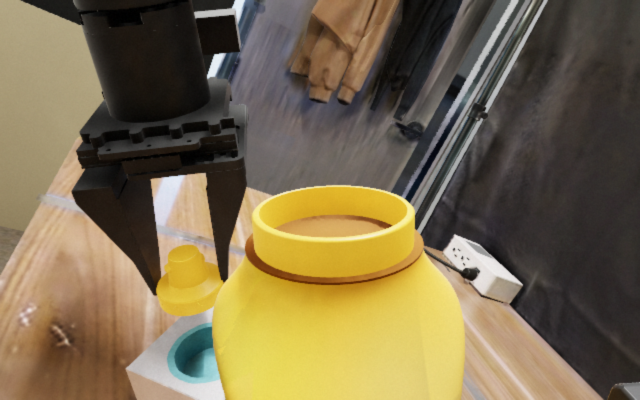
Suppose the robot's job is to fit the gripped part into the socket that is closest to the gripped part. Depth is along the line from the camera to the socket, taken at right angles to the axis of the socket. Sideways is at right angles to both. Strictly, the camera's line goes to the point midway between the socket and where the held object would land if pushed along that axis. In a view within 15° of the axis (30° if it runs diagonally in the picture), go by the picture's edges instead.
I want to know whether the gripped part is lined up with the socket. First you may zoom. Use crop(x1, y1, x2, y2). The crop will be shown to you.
crop(100, 190, 310, 400)
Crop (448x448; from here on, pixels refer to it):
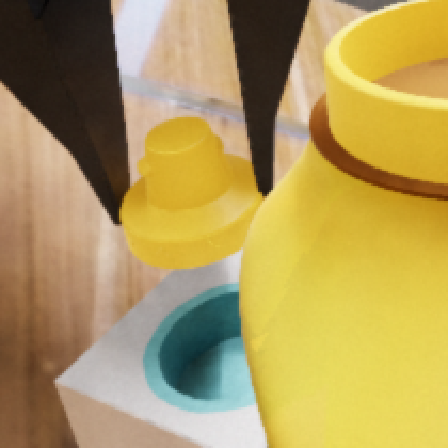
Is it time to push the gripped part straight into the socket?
No. Move the gripped part 1 mm right and 17 mm to the near side. Then slide it straight in.
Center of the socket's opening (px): [233, 341]
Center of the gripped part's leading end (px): [199, 221]
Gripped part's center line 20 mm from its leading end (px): [185, 164]
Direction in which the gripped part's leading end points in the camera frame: [0.07, 0.88, 0.47]
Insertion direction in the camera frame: [0.07, 0.88, 0.47]
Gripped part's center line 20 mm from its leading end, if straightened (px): [185, 164]
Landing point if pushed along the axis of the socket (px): [220, 304]
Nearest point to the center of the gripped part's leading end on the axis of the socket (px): [211, 255]
